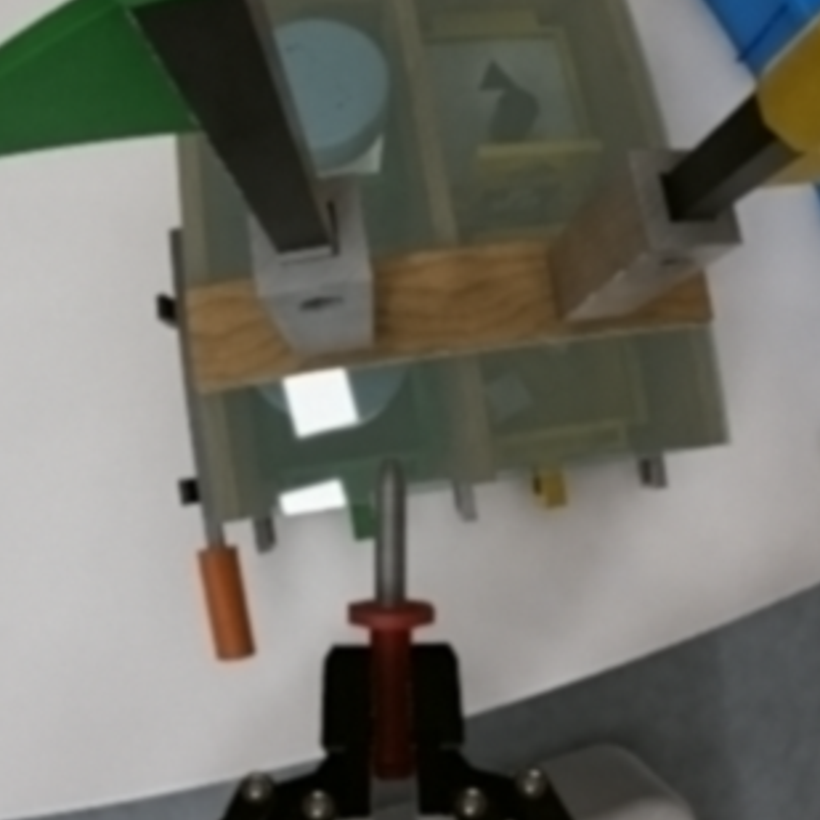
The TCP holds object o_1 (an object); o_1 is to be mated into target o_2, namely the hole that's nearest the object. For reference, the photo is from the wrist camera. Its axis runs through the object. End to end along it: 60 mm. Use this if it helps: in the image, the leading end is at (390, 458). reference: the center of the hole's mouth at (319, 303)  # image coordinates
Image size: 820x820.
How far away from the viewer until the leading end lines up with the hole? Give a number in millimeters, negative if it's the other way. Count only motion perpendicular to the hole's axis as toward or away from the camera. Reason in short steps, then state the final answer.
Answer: Leading end at (390, 458), hole at (319, 303)
Gap along the axis ≈ 30.1 mm
Pushed straight in, it lands at (366, 298)
Its miss has a component of 2.3 px away from the viewer
Scale that way ≈ 1.26 px/mm
Offset = 2.3 / 1.26 = 1.8 mm
Answer: -1.8

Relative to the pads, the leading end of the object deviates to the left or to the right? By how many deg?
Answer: 0 degrees

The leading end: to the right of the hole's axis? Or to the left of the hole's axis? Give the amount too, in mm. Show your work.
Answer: Leading end at (390, 458), hole at (319, 303)
Gap along the axis ≈ 30.1 mm
Pushed straight in, it lands at (366, 298)
Its miss has a component of 47.4 px to the right
Scale that way ≈ 5.42 px/mm
Offset = 47.4 / 5.42 = 8.7 mm
Answer: 8.7 mm right

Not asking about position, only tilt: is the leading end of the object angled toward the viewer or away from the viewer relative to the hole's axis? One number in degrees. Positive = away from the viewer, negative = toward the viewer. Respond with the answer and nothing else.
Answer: 1

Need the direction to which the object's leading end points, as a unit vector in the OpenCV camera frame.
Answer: [0.00, -1.00, 0.01]

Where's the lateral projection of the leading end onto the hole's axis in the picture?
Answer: (342, 465)
